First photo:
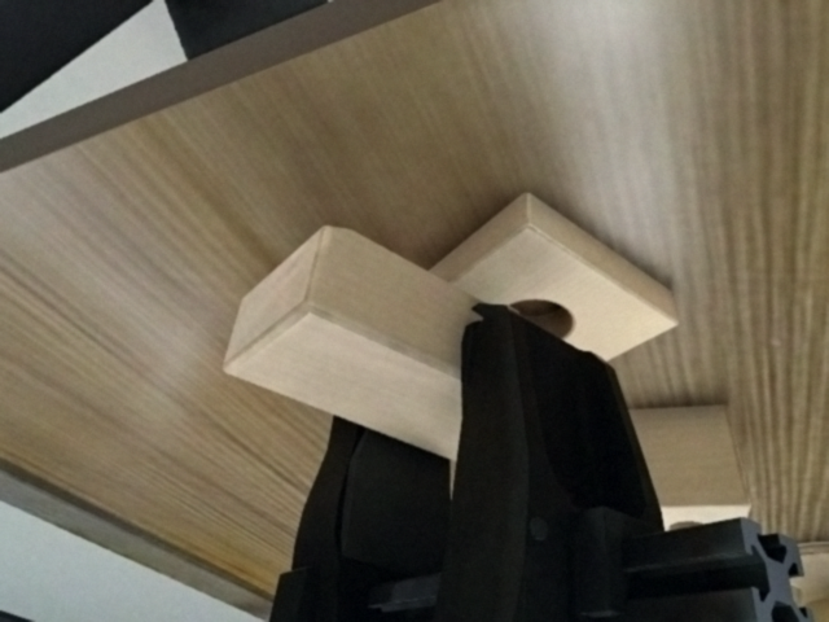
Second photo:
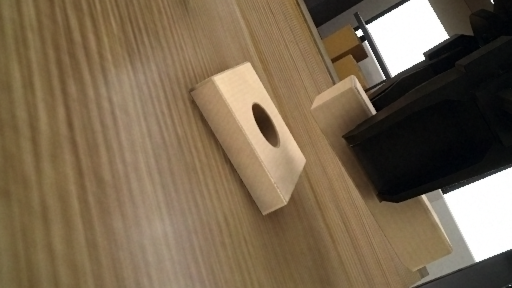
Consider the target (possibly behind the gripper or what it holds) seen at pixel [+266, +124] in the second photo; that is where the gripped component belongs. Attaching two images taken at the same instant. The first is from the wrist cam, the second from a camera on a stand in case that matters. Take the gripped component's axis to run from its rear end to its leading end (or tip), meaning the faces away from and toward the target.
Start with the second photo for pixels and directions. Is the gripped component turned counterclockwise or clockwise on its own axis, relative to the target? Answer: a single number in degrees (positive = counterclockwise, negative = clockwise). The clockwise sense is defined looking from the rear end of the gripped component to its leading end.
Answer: -1
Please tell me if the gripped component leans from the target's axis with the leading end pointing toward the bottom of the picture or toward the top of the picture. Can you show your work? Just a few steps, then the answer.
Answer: Leading end at (357, 181)
10 mm back along its center line: (384, 166)
If it were straight, that would be at (385, 168)
The difference has a component of 1.9 px toward the top of the picture
At about 3.07 px/mm, that's 1.9 / 3.07 = 0.6 mm
Its rear end leans asin(0.6 / 10) = 3° that way, so its leading end points toward the bottom of the picture
Final answer: down
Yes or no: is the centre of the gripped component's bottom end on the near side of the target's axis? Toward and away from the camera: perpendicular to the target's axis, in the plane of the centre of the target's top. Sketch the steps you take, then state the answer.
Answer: The second photo: leading end at (357, 181), target at (266, 124)
The first photo: leading end at (427, 328), target at (533, 324)
Let g be the gap along the axis, d the offset away from the second photo's camera, and s the offset downward in the second photo
s ≈ 31.1 mm
In the second photo it looks 18.0 mm out along the axis: 0.95 g + 0.31 d - 0.03 s = 18.0
In the first photo it looks -19.2 mm across the axis (right is positive): -0.84 d - 0.54 s = -19.2
Solving: g = 19.0 mm, d = 2.9 mm
Final answer: no
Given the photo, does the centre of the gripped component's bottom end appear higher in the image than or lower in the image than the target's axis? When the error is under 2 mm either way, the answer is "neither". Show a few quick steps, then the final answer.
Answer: Leading end at (357, 181), target at (266, 124)
Gap along the axis ≈ 19.0 mm
Pushed straight on, it lands at (308, 203)
Its miss has a component of 89.0 px toward the bottom of the picture
Scale that way ≈ 2.87 px/mm
Offset = 89.0 / 2.87 = 31.0 mm
Final answer: lower
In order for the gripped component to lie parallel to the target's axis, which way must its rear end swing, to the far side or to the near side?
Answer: near side
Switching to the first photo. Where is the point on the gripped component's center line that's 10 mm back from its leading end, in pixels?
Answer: (422, 377)
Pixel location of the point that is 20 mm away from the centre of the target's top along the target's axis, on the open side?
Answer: (535, 402)
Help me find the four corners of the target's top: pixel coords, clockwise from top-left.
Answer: (394, 324), (526, 221), (683, 324), (539, 398)
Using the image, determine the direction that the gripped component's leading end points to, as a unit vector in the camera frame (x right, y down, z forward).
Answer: [0.10, -0.84, 0.54]
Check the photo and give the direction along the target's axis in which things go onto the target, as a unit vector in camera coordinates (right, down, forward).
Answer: [0.09, -0.78, 0.61]
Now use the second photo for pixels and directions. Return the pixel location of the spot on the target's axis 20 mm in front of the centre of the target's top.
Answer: (316, 97)
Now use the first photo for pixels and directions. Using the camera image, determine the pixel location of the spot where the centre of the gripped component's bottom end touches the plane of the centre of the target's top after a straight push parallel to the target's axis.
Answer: (434, 252)
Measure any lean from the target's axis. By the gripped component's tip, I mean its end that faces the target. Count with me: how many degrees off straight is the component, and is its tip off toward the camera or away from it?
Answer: 5 degrees, toward the camera.
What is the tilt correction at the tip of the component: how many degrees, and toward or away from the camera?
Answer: 5° away from the camera
